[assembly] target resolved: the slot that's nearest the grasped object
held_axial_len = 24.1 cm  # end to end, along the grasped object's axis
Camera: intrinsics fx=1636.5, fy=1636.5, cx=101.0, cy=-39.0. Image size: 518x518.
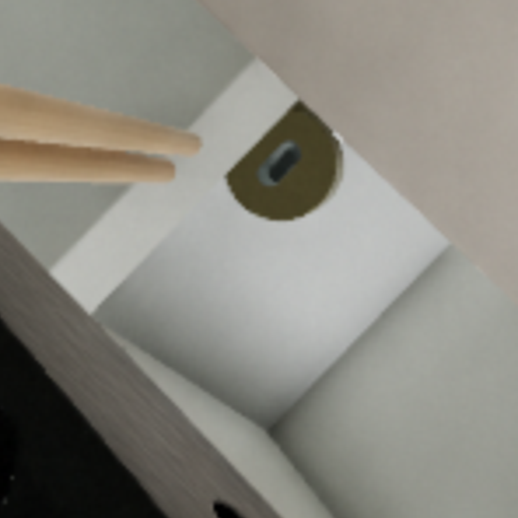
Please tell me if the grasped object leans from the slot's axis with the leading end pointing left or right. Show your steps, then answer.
Leading end at (178, 157)
50 mm back along its center line: (117, 149)
If it were straight, that would be at (133, 157)
The difference has a component of 16.0 px left
At about 5.9 px/mm, that's 16.0 / 5.9 = 2.7 mm
Its rear end leans asin(2.7 / 50) = 3° that way, so its leading end points right
Final answer: Right
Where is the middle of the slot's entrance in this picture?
(279, 163)
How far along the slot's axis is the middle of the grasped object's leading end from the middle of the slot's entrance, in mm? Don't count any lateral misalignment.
Hard to tell from nearly end-on: about 116 to 162 mm. A side view would settle it.
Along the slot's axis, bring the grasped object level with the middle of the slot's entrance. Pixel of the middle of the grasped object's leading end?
(248, 158)
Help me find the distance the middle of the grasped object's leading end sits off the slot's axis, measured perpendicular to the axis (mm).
8.4 mm
